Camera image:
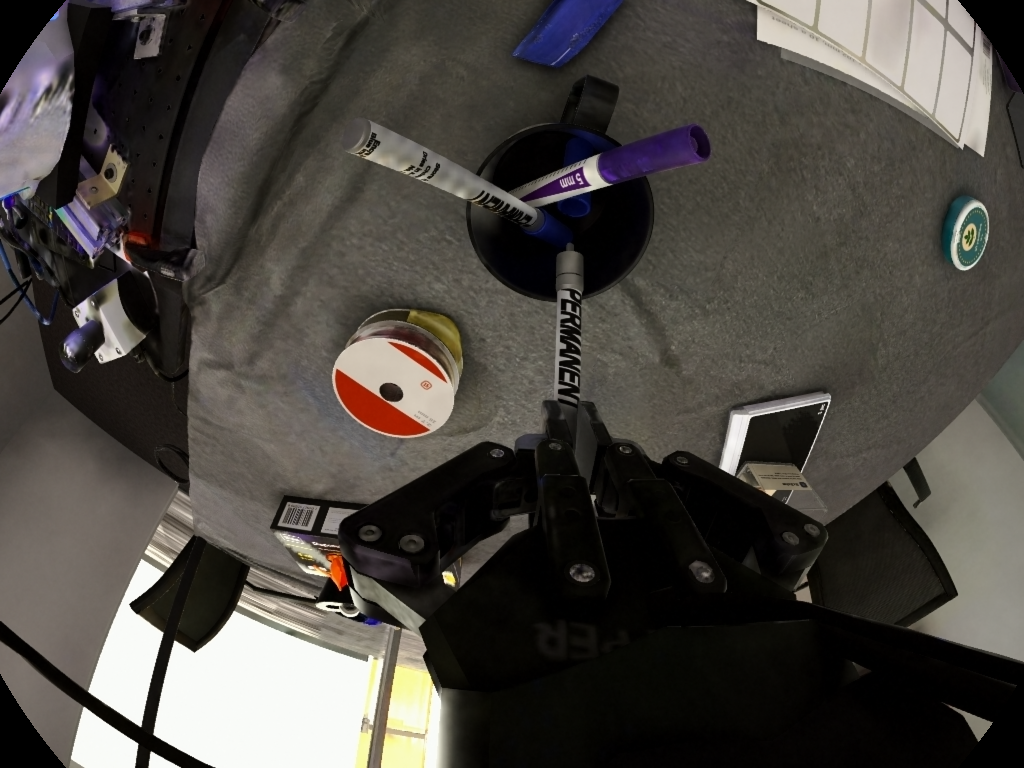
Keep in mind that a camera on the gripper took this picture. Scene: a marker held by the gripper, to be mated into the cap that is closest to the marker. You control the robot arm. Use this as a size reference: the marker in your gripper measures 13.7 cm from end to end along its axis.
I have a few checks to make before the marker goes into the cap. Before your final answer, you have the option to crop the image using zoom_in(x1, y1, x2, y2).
zoom_in(500, 150, 690, 340)
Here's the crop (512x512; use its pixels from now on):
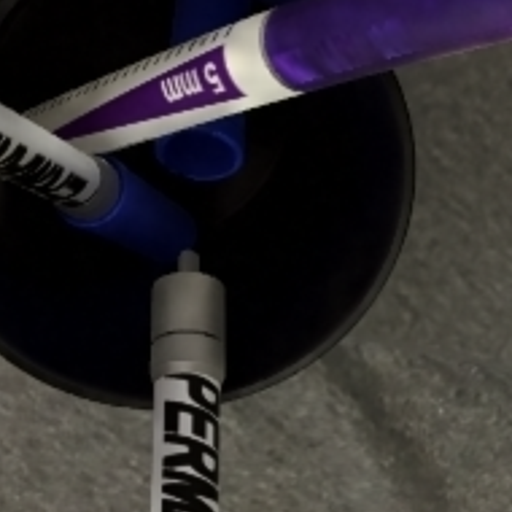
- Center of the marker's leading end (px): [188, 251]
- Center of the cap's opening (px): [199, 155]
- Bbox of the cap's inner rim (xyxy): [161, 132, 236, 177]
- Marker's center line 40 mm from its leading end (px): [186, 459]
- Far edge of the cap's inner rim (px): [197, 176]
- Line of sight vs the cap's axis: 53°
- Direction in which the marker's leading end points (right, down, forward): [0.06, -0.98, 0.17]

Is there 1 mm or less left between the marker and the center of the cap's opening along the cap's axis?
No
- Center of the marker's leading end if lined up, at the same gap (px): [189, 252]
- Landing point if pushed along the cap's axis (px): [198, 154]

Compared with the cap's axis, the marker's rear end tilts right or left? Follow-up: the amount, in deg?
Right, 5°

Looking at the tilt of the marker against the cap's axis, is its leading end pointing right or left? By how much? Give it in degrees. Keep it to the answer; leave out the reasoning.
Left, 5°
